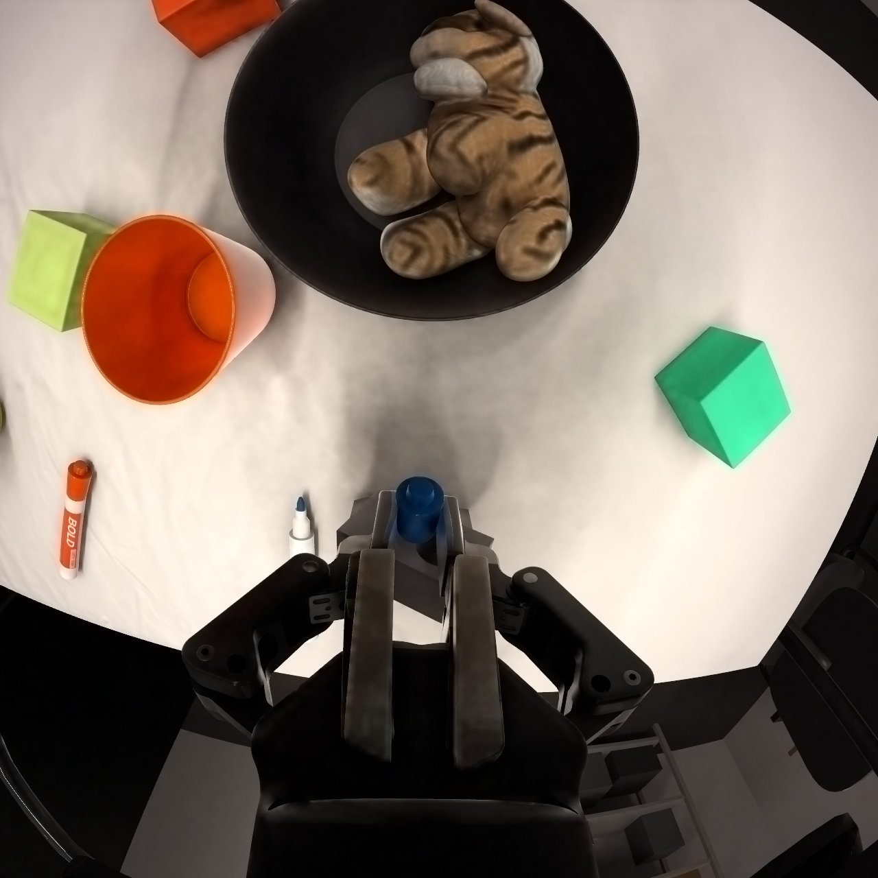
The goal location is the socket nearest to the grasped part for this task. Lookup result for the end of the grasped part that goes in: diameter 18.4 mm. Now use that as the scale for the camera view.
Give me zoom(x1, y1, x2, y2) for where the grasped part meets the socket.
zoom(320, 440, 500, 620)
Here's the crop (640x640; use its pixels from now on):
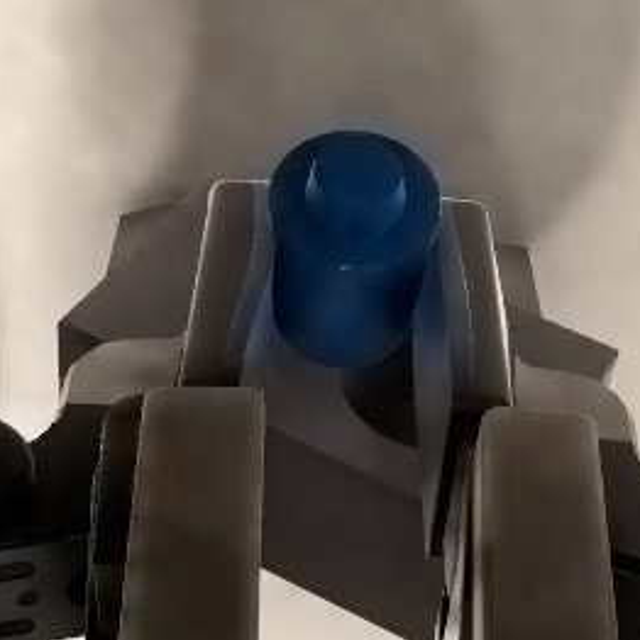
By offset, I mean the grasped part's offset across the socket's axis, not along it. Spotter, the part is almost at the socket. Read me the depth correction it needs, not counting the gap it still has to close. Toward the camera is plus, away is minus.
+1 mm
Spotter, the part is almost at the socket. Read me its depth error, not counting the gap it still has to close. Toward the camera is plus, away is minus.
-1 mm
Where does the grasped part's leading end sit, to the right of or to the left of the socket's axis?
Left
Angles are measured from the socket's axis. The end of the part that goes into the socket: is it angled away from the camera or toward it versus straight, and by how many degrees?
Away from the camera, 14°
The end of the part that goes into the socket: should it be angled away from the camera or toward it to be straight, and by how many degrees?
Toward the camera, 14°
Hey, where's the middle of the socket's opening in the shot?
(434, 378)
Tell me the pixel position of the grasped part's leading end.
(341, 311)
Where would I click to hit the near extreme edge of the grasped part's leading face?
(330, 369)
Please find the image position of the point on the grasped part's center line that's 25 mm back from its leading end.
(355, 190)
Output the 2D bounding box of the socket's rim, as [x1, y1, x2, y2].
[339, 312, 528, 451]
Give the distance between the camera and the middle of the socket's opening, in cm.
19.7 cm
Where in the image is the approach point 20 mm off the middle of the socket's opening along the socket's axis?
(458, 262)
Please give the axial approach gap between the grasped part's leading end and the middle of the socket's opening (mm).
8 mm
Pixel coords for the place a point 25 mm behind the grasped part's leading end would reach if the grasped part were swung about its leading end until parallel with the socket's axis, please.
(364, 152)
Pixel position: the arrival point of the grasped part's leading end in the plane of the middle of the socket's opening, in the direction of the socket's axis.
(335, 355)
